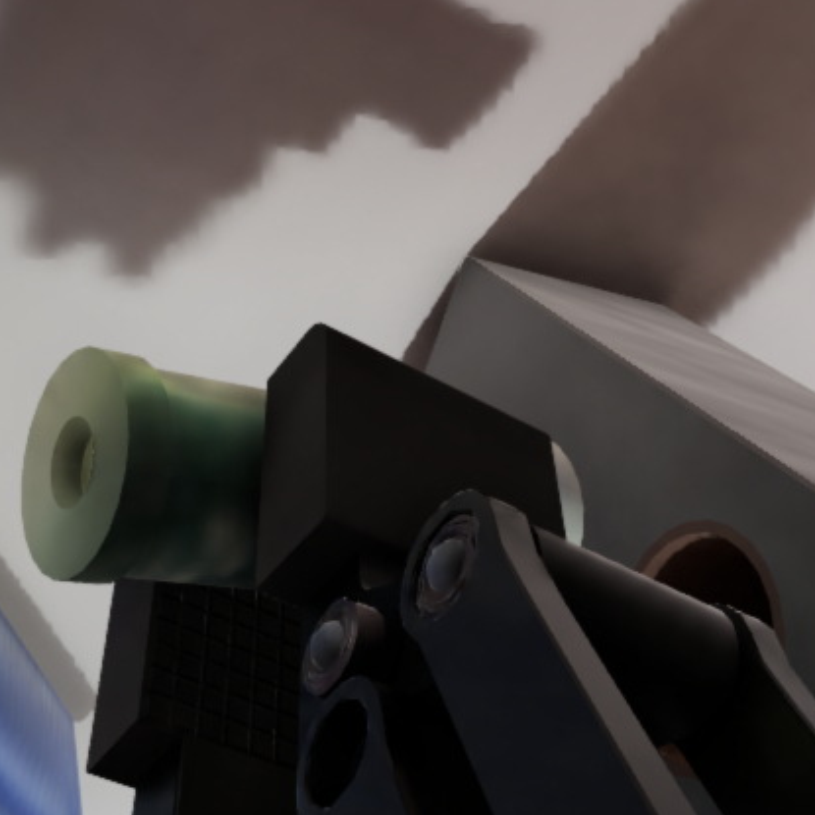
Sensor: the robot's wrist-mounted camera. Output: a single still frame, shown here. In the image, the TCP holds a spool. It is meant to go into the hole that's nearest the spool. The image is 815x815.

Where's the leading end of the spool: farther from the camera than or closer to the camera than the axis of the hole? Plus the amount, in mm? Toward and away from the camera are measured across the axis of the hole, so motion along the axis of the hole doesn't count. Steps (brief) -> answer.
Leading end at (514, 525), hole at (692, 646)
Gap along the axis ≈ 11.7 mm
Pushed straight in, it lands at (633, 544)
Its miss has a component of 70.4 px farther from the camera
Scale that way ≈ 8.12 px/mm
Offset = 70.4 / 8.12 = 8.7 mm
=> farther, 8.7 mm
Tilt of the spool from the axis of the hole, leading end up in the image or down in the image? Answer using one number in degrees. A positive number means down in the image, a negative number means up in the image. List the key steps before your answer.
Leading end at (514, 525)
30 mm back along its center line: (186, 478)
If it were straight, that would be at (155, 468)
The difference has a component of 8.8 px down in the image
At about 14.64 px/mm, that's 8.8 / 14.64 = 0.6 mm
Its rear end leans asin(0.6 / 30) = 1° that way, so its leading end points up in the image
=> -1
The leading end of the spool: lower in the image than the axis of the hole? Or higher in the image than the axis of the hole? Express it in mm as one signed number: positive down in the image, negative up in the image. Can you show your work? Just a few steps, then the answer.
Leading end at (514, 525), hole at (692, 646)
Gap along the axis ≈ 11.7 mm
Pushed straight in, it lands at (633, 544)
Its miss has a component of 92.9 px up in the image
Scale that way ≈ 12.67 px/mm
Offset = 92.9 / 12.67 = 7.3 mm
=> -7.3
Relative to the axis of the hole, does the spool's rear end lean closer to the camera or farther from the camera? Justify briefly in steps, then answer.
If it were straight, the spool would be seen about 57° from end-on
It's seen about 47° from end-on
Its rear end leans 57 - 47 = 10° closer to the camera, so its leading end points farther from the camera
=> closer
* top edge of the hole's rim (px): (705, 532)
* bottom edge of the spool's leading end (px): (503, 620)
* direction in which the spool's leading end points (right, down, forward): [0.80, 0.15, 0.58]
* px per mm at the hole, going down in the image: 13.2
